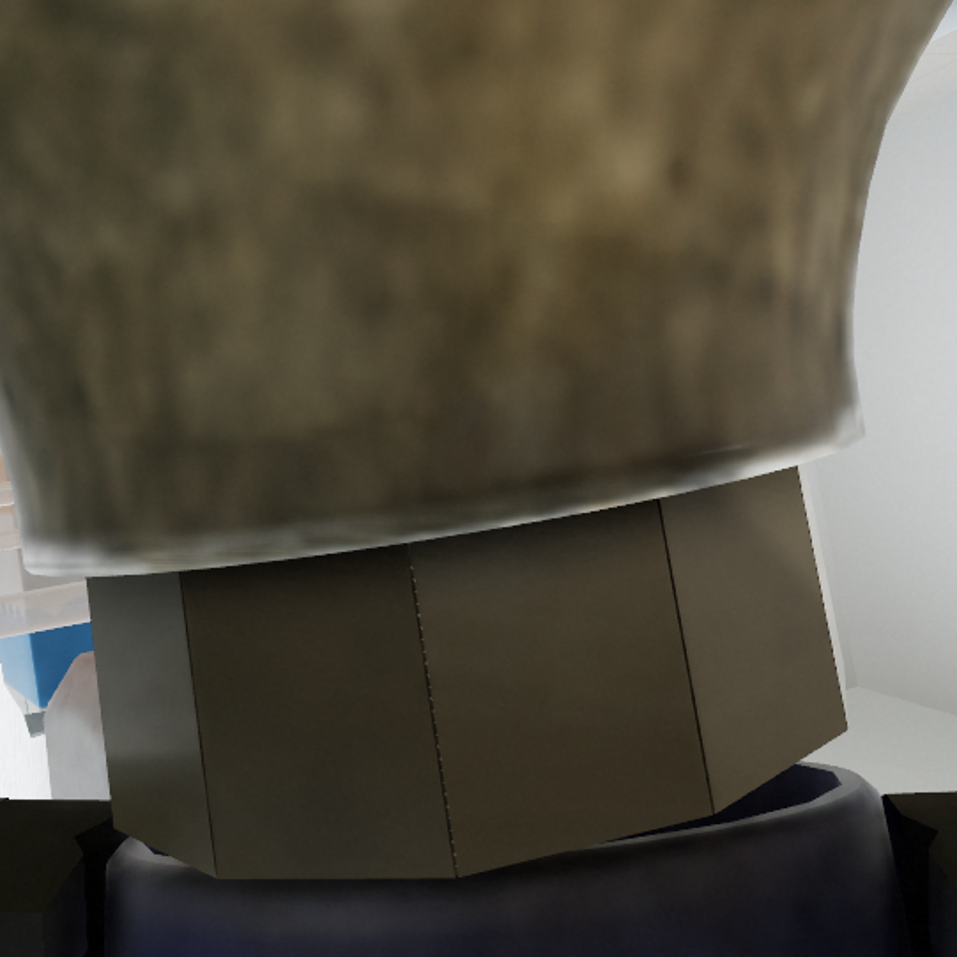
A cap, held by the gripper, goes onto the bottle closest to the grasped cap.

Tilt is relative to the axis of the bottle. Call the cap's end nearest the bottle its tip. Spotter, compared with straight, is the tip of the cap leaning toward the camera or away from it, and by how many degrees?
Away from the camera, 13°

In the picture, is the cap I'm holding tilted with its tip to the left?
No

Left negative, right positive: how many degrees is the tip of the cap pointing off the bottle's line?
4°

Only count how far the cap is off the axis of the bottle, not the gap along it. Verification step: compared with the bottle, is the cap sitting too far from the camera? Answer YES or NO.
YES

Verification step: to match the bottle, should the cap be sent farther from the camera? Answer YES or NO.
NO

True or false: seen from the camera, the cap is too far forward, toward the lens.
False
